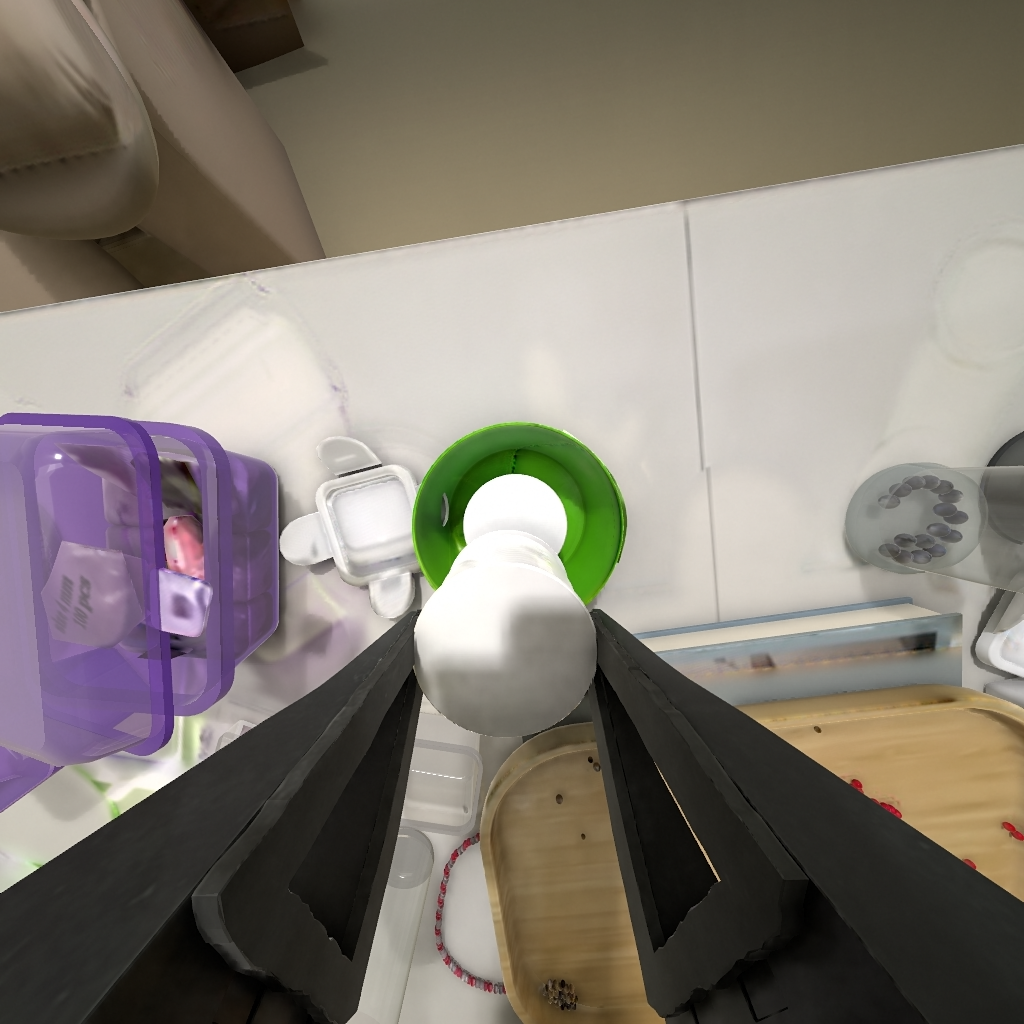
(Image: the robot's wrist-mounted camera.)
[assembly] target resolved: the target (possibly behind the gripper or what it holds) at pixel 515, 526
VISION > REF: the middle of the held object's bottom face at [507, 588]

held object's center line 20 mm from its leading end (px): [506, 610]
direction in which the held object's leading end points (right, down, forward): [0.00, -0.13, 0.99]
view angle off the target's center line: 9°
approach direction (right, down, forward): [0.02, -0.10, 0.99]
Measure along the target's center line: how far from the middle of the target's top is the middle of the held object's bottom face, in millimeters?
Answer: Unclear when looking along the axis: roughly 15 to 31 mm. A side view would help.
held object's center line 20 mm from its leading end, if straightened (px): [505, 609]
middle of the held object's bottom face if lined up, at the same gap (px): [514, 534]
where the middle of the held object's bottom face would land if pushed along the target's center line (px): [509, 572]
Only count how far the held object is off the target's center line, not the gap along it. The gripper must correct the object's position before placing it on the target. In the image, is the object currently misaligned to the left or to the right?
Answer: To the left
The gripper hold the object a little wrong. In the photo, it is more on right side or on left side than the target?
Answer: Left side
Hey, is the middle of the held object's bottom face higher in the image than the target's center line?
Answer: no
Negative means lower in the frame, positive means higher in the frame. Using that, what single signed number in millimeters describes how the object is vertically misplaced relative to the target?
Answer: -22.1 mm
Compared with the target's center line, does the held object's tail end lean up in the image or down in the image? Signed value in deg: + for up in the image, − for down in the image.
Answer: -1
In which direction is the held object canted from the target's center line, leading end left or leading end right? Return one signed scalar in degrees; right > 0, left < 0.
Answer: -1
